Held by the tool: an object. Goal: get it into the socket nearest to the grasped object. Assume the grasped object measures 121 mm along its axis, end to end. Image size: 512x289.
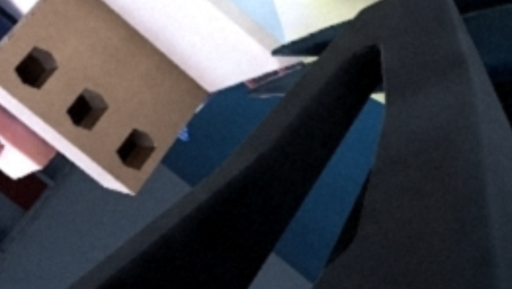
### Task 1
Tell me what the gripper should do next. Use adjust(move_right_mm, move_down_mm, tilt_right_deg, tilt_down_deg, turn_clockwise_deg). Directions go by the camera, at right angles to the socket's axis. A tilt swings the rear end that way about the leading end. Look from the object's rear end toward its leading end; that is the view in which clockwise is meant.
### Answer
adjust(0.9, 4.6, -12, 3, 0)
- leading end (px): (261, 71)
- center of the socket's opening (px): (87, 109)
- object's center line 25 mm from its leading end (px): (354, 56)
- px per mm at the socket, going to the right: 2.9
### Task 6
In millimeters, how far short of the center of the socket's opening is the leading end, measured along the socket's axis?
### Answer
Unclear from nearly end-on: probably 116 to 145 mm. A look from the side would help.
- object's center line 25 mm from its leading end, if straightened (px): (329, 62)
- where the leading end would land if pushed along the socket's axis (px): (85, 95)
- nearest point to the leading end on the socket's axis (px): (265, 96)
